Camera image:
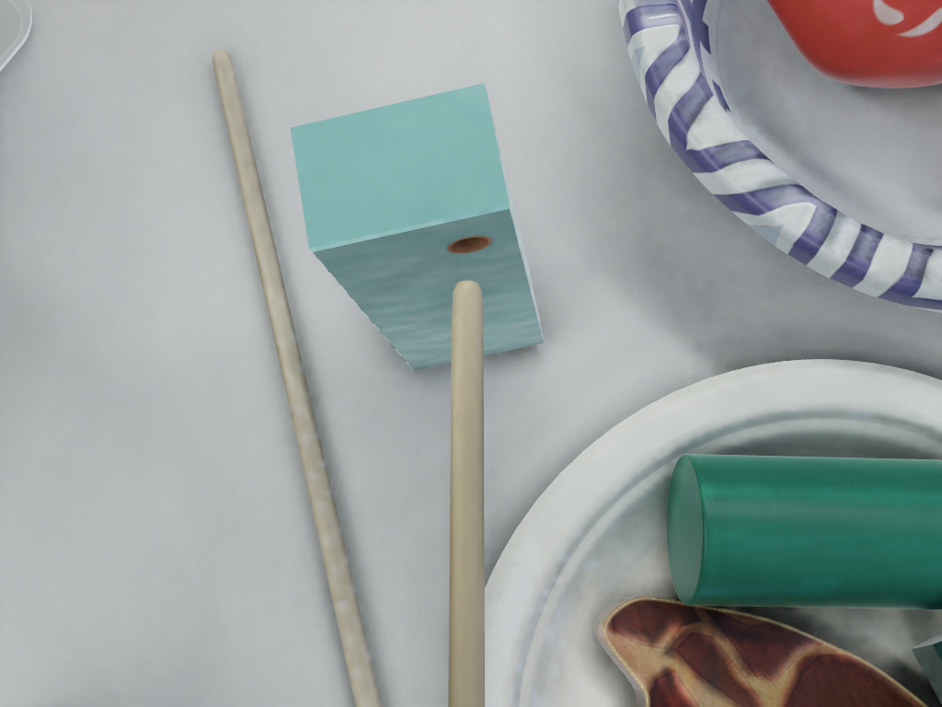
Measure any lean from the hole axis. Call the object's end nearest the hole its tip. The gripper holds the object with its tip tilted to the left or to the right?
The tip is tilted to the right.

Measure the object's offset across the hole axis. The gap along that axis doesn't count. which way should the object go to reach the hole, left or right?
right

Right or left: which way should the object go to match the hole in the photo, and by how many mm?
Right, 1.4 mm

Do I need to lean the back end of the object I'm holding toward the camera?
No.

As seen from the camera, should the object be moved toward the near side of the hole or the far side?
far
